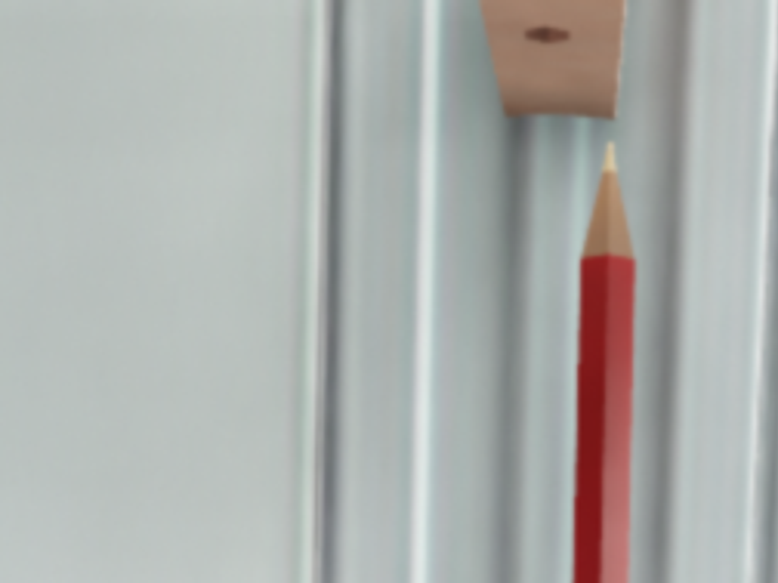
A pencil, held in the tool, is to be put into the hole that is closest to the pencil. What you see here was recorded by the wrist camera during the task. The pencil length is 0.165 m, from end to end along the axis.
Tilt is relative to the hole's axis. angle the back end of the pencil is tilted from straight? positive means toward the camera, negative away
+7°

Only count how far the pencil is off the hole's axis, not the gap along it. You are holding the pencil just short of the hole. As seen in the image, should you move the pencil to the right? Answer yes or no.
No

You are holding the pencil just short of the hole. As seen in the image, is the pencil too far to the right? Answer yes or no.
Yes

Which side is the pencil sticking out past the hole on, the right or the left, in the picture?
right
